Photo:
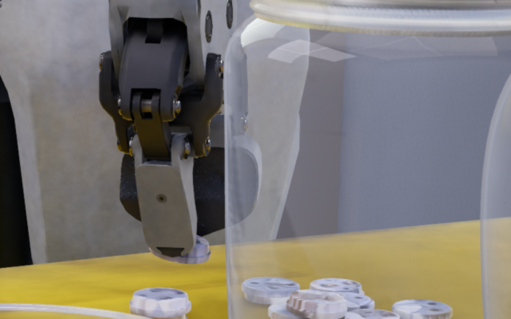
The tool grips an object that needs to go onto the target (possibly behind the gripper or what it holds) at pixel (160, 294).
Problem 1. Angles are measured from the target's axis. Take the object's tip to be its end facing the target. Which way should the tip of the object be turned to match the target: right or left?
Right

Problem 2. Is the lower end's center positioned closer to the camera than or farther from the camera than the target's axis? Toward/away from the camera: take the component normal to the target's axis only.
Farther

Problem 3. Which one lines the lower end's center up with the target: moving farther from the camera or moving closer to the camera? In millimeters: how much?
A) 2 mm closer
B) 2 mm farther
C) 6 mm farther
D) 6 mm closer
D

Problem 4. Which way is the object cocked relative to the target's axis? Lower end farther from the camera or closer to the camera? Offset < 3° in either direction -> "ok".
Farther

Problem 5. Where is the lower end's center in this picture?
[179, 253]

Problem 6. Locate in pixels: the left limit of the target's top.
[132, 293]

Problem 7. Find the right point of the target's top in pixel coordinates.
[188, 295]

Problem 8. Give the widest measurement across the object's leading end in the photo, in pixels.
61 px

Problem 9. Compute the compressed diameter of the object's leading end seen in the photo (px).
19 px

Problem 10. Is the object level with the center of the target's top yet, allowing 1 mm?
No

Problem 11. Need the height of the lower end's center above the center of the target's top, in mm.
16 mm

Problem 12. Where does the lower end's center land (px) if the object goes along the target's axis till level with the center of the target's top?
[178, 291]
